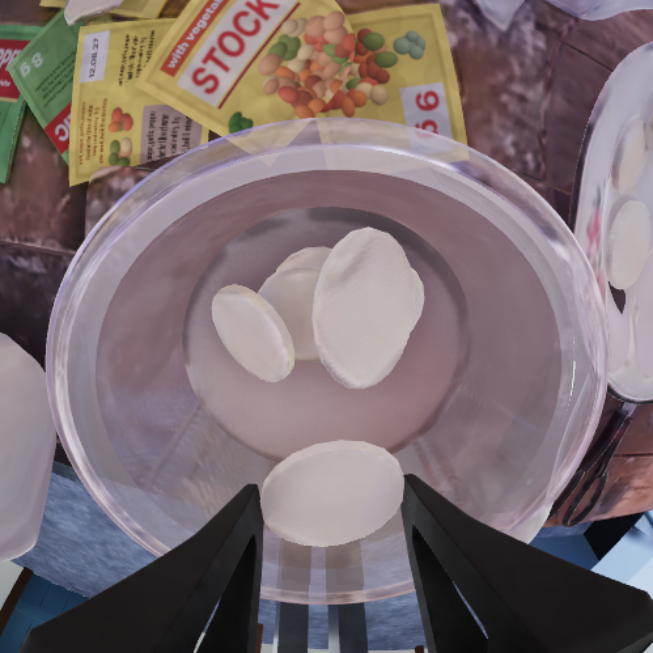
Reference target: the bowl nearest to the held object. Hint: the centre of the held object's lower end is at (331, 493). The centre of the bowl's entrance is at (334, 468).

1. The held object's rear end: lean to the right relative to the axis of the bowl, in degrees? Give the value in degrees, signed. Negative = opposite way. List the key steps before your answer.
Leading end at (331, 493)
10 mm back along its center line: (332, 517)
If it were straight, that would be at (332, 518)
The difference has a component of 0.3 px to the right
At about 3.66 px/mm, that's 0.3 / 3.66 = 0.1 mm
Its rear end leans asin(0.1 / 10) = 1° that way, so its leading end points to the left
Answer: 1

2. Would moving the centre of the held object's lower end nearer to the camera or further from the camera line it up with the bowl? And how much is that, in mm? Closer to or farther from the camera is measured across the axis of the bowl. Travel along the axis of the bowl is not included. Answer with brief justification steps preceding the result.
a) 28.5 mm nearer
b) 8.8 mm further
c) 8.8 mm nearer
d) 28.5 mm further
Leading end at (331, 493), bowl at (334, 468)
Gap along the axis ≈ 1.7 mm
Pushed straight in, it lands at (331, 488)
Its miss has a component of 20.5 px further from the camera
Scale that way ≈ 2.33 px/mm
Offset = 20.5 / 2.33 = 8.8 mm
Answer: c

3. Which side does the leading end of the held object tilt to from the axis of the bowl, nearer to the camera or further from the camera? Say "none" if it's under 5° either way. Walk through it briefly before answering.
Leading end at (331, 493)
10 mm back along its center line: (332, 517)
If it were straight, that would be at (332, 518)
The difference has a component of 1.4 px nearer to the camera
At about 2.17 px/mm, that's 1.4 / 2.17 = 0.6 mm
Its rear end leans asin(0.6 / 10) = 3° that way, so its leading end points further from the camera
Answer: none

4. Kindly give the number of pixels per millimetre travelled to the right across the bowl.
3.5

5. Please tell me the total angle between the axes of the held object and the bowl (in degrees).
4°
